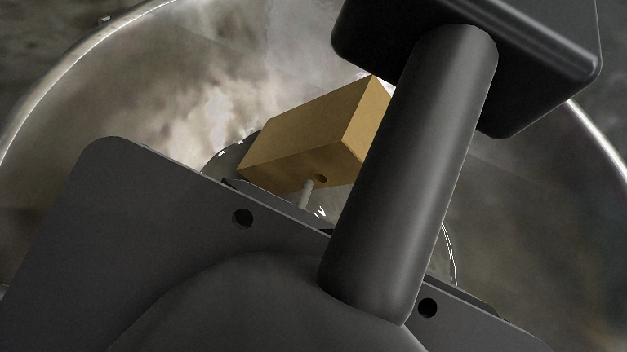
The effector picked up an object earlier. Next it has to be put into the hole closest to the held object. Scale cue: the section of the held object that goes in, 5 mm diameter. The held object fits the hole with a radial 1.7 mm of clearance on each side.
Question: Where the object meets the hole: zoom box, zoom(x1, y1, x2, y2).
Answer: zoom(260, 130, 360, 230)
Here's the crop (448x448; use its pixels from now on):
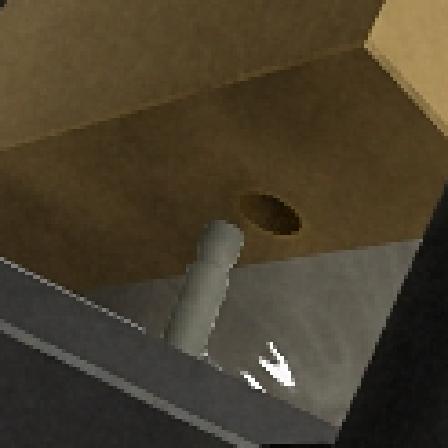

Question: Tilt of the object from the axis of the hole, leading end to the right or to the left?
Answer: Left

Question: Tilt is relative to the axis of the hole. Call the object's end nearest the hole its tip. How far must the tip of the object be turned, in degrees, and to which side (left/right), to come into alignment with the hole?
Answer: 5 degrees, right

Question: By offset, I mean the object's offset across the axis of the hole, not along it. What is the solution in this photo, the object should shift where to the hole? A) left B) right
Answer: B

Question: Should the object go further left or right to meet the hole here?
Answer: right

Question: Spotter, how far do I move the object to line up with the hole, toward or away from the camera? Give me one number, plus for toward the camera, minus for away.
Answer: -4.4 mm
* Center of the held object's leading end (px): [225, 231]
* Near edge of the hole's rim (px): [277, 198]
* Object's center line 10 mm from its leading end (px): [197, 304]
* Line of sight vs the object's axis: 63 degrees
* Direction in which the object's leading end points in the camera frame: [0.31, -0.83, 0.47]
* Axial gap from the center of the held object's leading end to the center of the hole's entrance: 0.72 cm
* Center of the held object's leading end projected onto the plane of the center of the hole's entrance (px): [248, 183]
